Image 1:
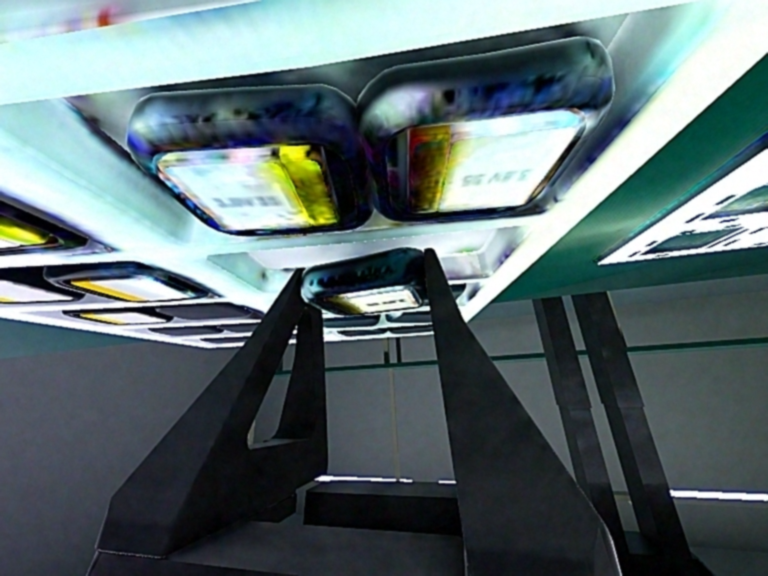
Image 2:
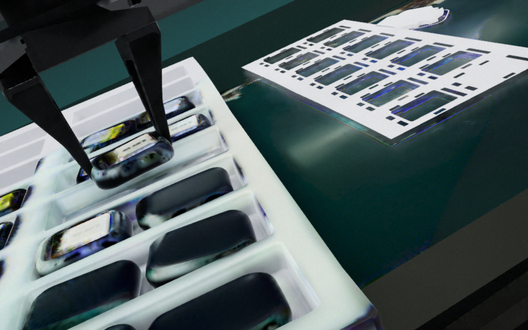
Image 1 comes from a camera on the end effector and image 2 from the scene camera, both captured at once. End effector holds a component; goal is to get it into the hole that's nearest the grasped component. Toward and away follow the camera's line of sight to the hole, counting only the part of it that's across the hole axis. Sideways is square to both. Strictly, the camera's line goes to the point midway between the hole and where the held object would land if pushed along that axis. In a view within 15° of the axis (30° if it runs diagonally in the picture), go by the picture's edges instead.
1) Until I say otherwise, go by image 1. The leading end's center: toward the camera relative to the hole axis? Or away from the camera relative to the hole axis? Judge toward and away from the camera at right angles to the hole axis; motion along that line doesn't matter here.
toward

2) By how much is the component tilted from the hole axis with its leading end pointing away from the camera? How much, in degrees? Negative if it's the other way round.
0.6
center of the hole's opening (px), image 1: [368, 268]
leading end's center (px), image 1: [369, 272]
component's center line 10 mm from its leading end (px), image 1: [370, 295]
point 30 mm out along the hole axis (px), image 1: [370, 338]
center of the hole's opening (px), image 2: [135, 175]
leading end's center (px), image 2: [134, 168]
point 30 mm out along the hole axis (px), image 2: [114, 133]
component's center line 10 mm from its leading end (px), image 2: [127, 154]
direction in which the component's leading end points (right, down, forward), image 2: [0.34, 0.86, 0.38]
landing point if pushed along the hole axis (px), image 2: [137, 173]
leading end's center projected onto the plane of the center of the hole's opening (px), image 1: [369, 265]

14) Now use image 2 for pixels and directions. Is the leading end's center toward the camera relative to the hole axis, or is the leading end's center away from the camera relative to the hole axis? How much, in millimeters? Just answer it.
away, 3.5 mm

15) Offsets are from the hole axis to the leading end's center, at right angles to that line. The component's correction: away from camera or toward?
Toward the camera.
